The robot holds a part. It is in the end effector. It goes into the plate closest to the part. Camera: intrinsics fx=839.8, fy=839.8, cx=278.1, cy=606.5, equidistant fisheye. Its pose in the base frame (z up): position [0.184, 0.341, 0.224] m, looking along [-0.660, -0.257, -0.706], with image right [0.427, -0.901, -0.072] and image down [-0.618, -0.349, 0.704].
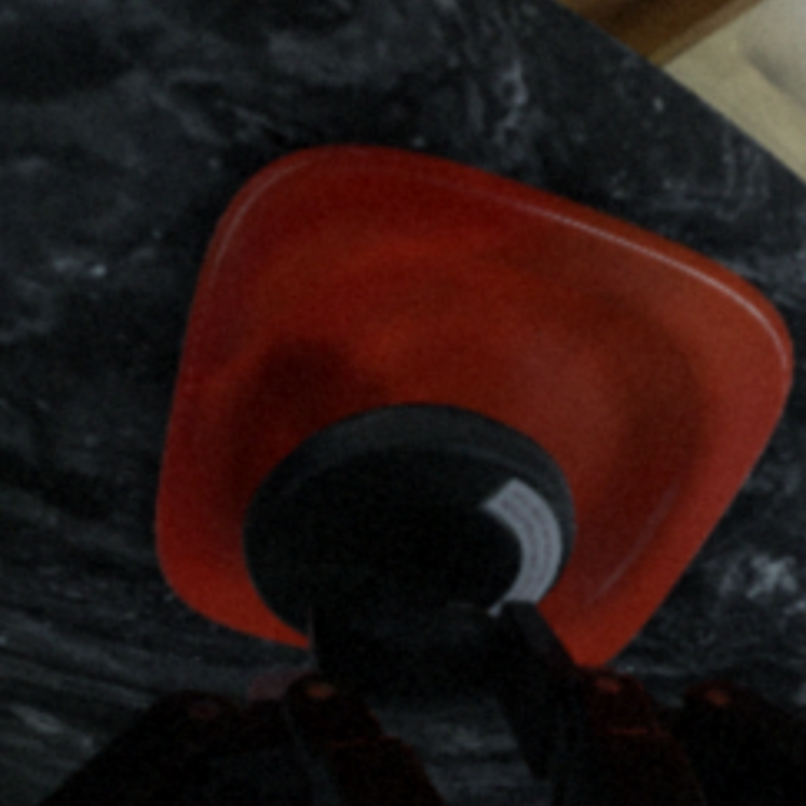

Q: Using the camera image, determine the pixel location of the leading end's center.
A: (406, 515)
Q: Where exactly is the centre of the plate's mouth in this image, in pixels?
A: (465, 482)
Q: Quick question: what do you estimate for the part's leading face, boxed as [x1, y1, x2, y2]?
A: [262, 403, 547, 603]
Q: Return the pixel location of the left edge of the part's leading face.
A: (266, 537)
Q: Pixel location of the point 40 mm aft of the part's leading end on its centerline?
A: (426, 659)
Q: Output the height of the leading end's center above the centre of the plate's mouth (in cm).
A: 2.01 cm
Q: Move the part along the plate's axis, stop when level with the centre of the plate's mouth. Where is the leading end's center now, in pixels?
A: (402, 465)
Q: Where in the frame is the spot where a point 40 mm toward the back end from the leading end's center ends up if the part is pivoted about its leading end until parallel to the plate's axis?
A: (414, 643)
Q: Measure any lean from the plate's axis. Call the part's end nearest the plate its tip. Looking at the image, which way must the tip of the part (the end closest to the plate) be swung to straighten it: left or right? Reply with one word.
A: right
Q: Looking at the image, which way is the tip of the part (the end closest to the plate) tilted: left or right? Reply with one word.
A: left
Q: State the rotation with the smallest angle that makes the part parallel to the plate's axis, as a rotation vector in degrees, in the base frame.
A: [-7, 5, 0]
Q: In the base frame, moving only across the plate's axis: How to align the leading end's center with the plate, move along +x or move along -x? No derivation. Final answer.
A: +x
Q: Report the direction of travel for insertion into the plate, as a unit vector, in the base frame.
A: [0.00, 0.00, -1.00]
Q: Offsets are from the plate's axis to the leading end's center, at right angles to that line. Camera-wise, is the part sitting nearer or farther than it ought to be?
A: nearer
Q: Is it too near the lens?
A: Yes
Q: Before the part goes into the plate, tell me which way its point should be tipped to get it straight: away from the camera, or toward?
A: Away
